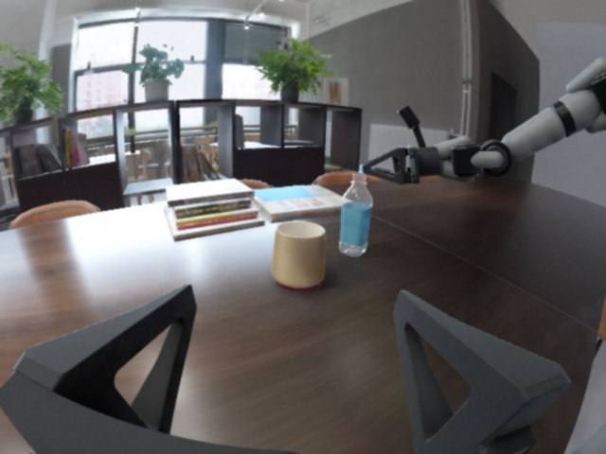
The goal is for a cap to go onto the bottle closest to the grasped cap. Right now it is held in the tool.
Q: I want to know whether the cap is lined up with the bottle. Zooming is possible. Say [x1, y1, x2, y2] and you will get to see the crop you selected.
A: [310, 140, 410, 240]
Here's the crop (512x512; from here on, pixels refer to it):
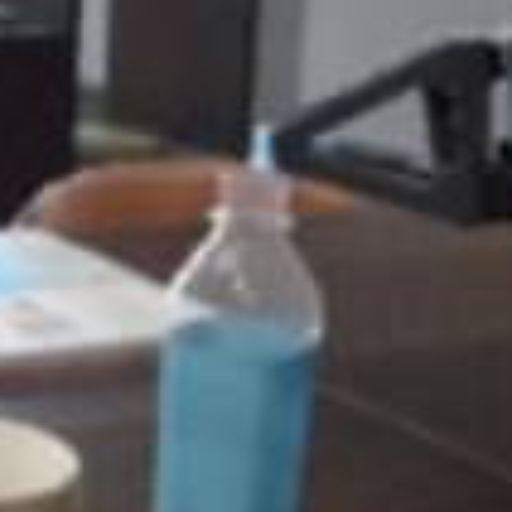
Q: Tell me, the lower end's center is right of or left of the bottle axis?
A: right
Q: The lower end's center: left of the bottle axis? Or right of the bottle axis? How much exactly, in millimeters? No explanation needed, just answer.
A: right, 14.2 mm
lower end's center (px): (292, 173)
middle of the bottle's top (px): (255, 176)
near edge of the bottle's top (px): (254, 182)
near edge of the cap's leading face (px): (292, 179)
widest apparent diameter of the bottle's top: 70 px
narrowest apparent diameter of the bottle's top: 11 px
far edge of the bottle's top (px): (255, 171)
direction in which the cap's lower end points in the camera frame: [-0.10, 0.93, 0.35]
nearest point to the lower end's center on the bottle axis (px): (255, 169)
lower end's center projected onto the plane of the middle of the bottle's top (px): (291, 181)
